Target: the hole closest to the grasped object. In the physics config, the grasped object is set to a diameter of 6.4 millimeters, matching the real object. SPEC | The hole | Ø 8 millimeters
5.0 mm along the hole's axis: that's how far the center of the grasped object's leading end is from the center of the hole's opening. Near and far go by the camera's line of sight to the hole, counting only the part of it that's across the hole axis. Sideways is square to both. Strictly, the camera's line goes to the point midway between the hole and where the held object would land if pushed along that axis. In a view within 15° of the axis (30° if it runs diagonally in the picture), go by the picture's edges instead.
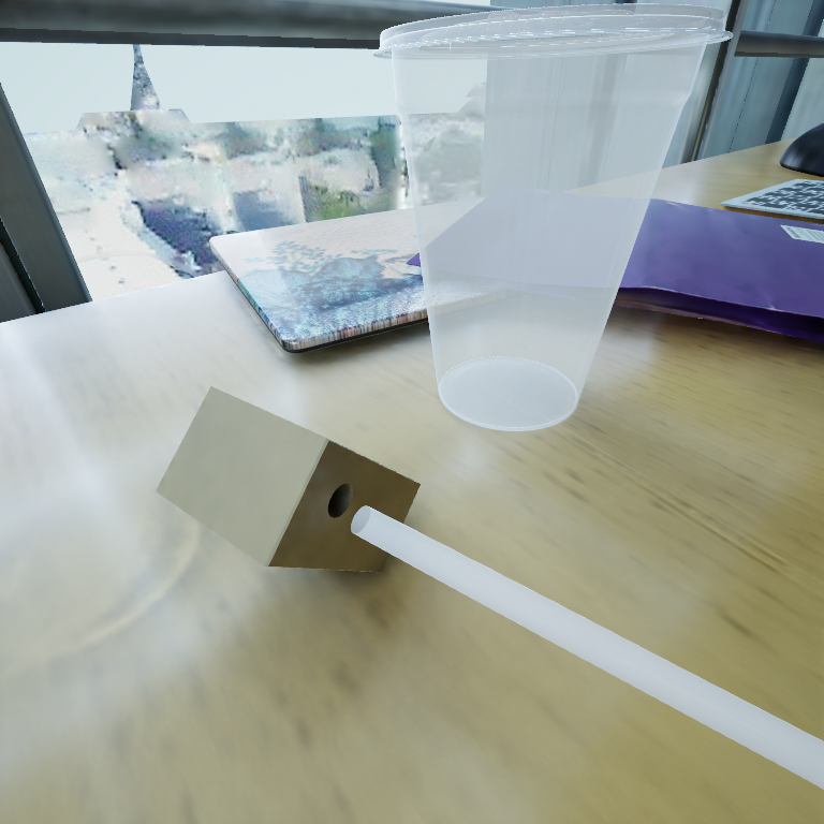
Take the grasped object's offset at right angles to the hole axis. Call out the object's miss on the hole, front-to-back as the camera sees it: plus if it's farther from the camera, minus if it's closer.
+2.8 mm
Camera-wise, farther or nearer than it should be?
Farther
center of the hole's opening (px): (341, 500)
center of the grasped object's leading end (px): (360, 519)
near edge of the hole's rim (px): (331, 495)
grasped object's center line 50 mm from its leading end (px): (592, 642)
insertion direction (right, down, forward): [-0.82, -0.30, 0.49]
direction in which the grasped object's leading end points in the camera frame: [-0.82, -0.30, 0.49]
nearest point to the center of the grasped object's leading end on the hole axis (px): (358, 509)
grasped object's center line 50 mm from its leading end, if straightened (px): (592, 644)
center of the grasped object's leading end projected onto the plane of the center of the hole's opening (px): (343, 510)
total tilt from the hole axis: 0°
